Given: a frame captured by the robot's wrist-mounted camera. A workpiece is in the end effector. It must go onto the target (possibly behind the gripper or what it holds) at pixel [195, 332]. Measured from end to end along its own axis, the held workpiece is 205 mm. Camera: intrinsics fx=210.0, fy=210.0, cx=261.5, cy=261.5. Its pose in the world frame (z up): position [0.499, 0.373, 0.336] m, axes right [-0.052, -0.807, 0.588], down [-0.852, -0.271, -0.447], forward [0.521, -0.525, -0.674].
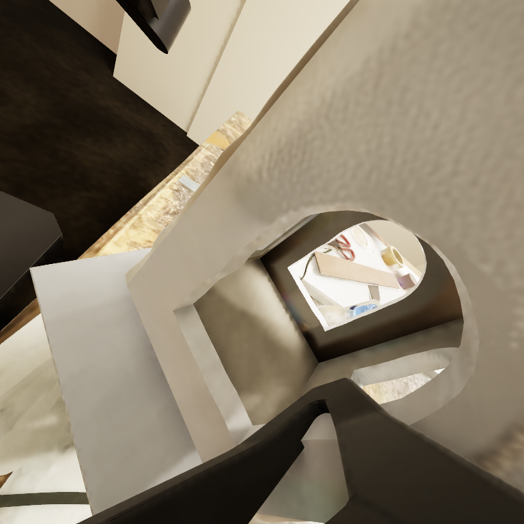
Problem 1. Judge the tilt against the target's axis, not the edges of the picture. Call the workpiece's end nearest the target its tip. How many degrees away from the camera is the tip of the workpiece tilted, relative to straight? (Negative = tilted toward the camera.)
-12°
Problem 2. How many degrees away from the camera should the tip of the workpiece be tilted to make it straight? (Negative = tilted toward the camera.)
12°
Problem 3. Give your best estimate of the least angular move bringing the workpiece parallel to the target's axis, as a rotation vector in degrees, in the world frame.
[-9, -7, 0]
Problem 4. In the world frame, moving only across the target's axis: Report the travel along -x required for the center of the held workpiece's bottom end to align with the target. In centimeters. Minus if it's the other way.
-0.3
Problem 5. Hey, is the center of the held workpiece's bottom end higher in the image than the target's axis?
No
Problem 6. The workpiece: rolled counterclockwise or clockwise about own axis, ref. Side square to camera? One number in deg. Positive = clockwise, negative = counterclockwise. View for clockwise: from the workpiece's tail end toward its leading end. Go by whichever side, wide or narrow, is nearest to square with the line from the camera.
-6
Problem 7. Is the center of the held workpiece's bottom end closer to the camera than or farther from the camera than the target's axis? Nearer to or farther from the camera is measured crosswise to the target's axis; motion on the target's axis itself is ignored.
Farther
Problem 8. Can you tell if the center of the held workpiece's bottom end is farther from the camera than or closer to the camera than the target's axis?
Farther
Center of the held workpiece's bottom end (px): (249, 332)
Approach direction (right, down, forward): [-0.59, 0.45, 0.67]
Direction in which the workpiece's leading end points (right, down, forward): [-0.70, 0.50, 0.51]
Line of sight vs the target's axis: 24°
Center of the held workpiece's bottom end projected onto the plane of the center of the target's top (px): (228, 341)
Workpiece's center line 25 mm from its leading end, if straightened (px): (276, 321)
